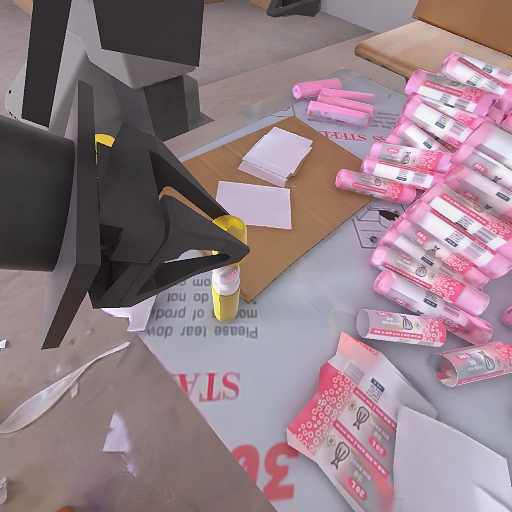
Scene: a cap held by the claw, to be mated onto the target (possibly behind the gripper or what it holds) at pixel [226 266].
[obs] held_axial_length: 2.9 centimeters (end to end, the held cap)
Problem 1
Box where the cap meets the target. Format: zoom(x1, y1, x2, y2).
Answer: zoom(170, 200, 270, 300)
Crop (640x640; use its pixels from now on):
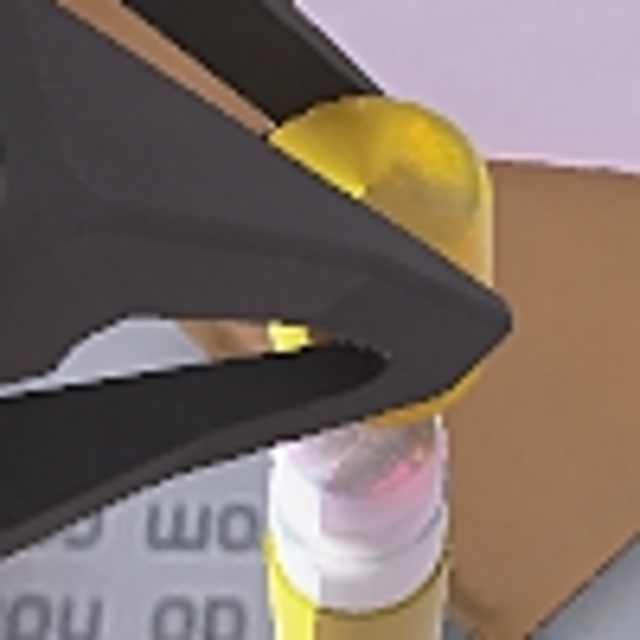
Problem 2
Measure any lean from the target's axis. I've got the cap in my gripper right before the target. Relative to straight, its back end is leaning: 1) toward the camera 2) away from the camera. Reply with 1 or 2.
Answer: 1
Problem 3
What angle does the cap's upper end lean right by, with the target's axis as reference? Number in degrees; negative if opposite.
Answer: -4
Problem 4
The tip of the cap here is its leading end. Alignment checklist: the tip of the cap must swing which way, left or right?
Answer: left
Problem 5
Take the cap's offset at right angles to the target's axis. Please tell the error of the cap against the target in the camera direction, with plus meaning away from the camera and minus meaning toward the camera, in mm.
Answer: +11 mm
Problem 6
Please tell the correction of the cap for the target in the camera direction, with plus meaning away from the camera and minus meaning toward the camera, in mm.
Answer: -11 mm
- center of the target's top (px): (360, 424)
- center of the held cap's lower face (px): (382, 331)
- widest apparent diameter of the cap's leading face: 216 px
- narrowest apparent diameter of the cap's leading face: 183 px
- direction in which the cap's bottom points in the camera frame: [-0.03, 0.50, 0.87]
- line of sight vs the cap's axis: 31°
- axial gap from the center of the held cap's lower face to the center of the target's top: 4 mm
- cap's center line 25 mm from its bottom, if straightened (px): (387, 201)
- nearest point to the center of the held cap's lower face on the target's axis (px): (360, 407)
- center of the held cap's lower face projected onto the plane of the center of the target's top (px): (382, 349)
